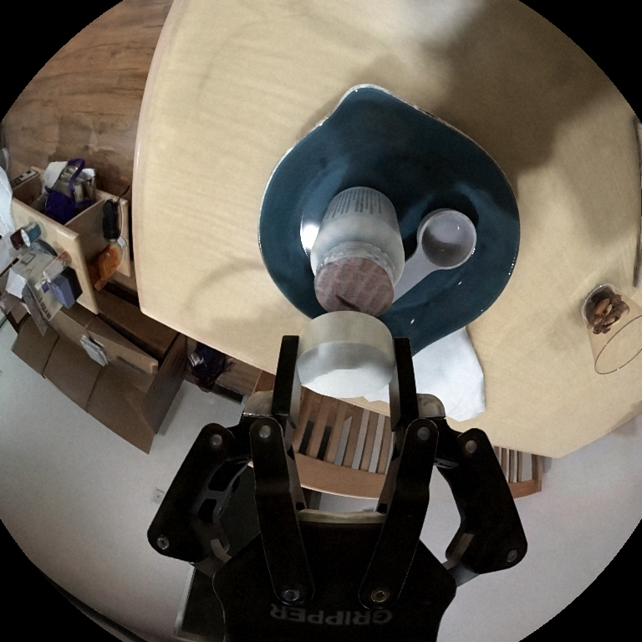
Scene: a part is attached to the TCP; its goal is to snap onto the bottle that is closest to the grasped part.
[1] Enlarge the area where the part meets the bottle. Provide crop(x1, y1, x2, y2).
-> crop(260, 250, 460, 450)
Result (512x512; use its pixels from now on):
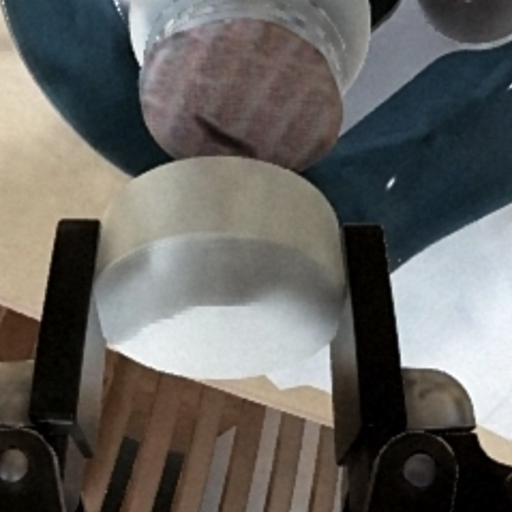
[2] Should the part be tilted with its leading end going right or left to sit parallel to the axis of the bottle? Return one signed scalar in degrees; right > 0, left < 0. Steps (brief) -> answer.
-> Leading end at (219, 243)
10 mm back along its center line: (219, 287)
If it were straight, that would be at (213, 287)
The difference has a component of 5.6 px right
At about 5.73 px/mm, that's 5.6 / 5.73 = 1.0 mm
Its back end leans asin(1.0 / 10) = 6° that way, so its leading end points left
=> 6
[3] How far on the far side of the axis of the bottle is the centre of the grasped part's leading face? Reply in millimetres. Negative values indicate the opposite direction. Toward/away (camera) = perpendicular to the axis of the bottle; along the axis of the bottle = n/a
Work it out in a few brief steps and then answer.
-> Leading end at (219, 243), bottle at (242, 107)
Gap along the axis ≈ 13.8 mm
Pushed straight on, it lands at (227, 190)
Its miss has a component of 83.8 px to the far side
Scale that way ≈ 3.96 px/mm
Offset = 83.8 / 3.96 = 21.2 mm
=> 21.2
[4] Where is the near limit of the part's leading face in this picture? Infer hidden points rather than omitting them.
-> (230, 155)
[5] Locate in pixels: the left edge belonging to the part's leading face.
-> (100, 235)
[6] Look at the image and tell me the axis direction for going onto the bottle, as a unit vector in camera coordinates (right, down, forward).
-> [0.17, -0.70, 0.69]
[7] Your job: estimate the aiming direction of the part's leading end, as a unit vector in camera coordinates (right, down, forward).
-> [0.07, -0.70, 0.71]
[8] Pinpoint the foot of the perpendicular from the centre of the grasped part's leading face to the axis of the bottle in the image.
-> (235, 160)
